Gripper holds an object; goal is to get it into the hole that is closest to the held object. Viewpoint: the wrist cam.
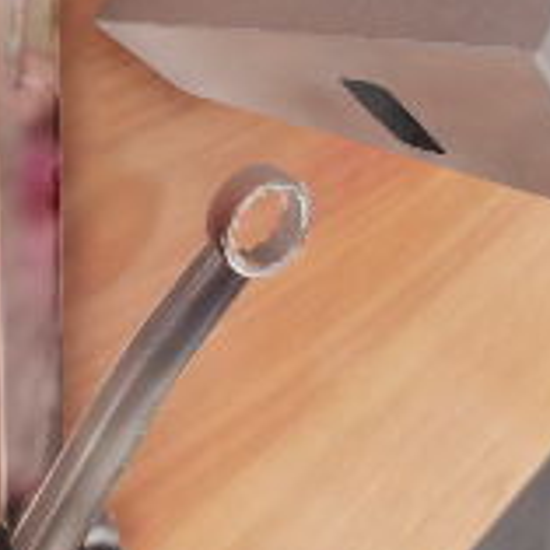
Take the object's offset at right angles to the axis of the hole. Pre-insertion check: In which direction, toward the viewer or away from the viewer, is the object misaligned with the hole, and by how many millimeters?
Away from the viewer, 5.9 mm

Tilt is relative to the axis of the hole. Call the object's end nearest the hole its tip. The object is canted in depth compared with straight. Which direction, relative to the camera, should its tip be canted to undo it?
Away from the camera

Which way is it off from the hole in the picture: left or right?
Left

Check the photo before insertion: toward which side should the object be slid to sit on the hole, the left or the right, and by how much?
The right, 7.9 mm
